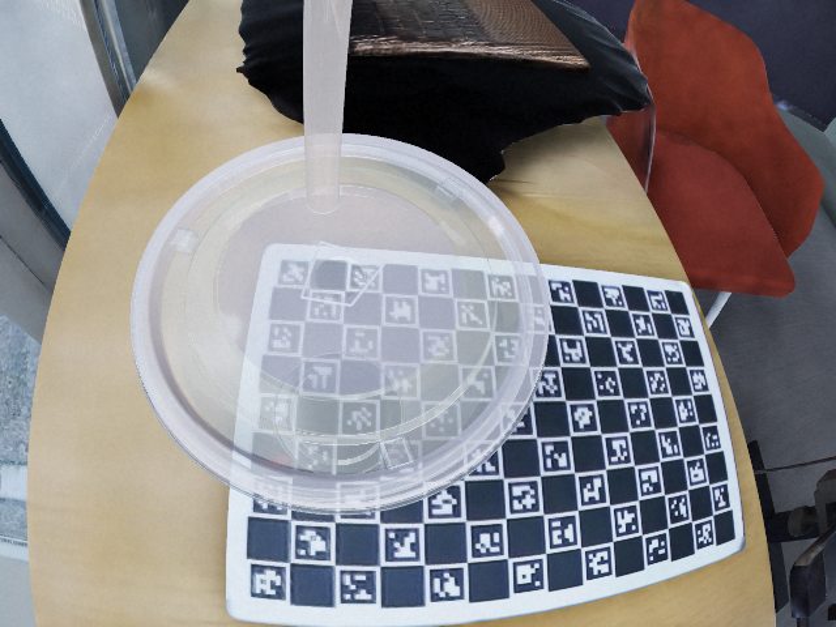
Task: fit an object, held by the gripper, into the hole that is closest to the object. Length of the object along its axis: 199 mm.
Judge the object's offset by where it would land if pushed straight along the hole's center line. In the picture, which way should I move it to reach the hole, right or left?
right
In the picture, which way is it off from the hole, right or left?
left
